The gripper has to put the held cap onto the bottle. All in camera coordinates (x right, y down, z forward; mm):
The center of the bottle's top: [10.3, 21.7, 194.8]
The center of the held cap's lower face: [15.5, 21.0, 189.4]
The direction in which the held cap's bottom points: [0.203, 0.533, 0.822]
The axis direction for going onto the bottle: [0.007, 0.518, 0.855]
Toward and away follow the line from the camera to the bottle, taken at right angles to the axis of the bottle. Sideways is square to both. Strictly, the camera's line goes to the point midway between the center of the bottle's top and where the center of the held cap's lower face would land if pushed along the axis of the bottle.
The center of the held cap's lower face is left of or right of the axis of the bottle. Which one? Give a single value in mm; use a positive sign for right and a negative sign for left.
+5.5
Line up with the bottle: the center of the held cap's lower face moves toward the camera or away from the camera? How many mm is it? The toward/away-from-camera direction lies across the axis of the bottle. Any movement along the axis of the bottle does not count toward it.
away, 1.5 mm
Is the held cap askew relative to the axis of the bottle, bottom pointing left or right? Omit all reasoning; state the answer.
right
